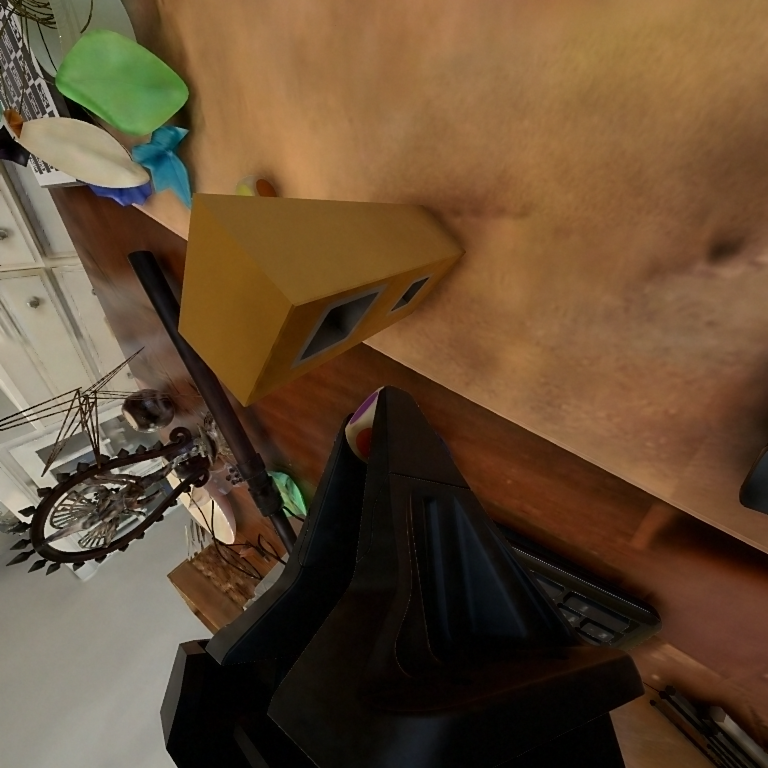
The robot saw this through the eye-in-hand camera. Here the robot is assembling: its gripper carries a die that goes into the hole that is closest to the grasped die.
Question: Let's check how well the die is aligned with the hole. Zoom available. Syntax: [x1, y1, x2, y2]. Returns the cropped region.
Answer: [200, 250, 420, 470]
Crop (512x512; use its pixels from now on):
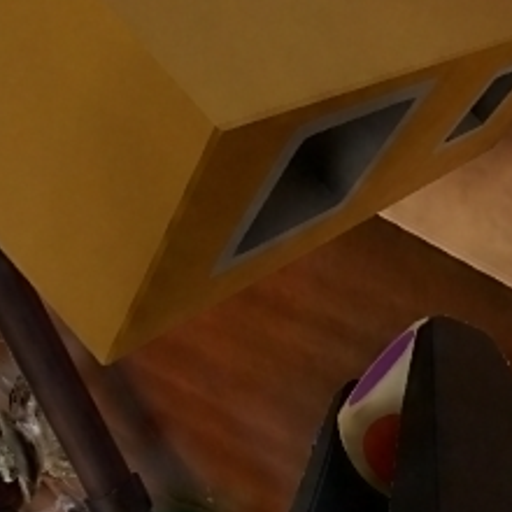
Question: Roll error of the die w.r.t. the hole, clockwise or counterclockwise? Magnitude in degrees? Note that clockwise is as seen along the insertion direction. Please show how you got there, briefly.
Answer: Across its leading end, its midline runs from (343, 401) to (422, 328)
Matched to the hole, that would run from (348, 394) to (418, 335)
So it's rolled about 10° clockwise
So: 10 deg clockwise
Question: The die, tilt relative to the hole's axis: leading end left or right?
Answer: left
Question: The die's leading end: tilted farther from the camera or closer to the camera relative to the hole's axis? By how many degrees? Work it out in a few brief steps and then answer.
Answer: If it were straight, the die would be seen about 89° from end-on
It's seen about 98° from end-on
Its tail end leans 98 - 89 = 9° farther from the camera, so its leading end points closer to the camera
So: 9 deg closer
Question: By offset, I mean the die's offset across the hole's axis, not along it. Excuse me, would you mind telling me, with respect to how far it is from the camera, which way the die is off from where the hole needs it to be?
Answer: Too far from the camera
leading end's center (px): (381, 366)
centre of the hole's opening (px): (325, 176)
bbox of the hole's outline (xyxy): [229, 94, 419, 260]
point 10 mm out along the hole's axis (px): (369, 226)
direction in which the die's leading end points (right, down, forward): [-0.74, -0.66, -0.14]
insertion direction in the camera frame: [-0.67, -0.74, 0.04]
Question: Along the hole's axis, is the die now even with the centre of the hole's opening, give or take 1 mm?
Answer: no
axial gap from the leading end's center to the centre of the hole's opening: 26.5 mm
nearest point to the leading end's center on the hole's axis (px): (444, 309)
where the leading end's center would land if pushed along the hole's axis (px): (266, 238)
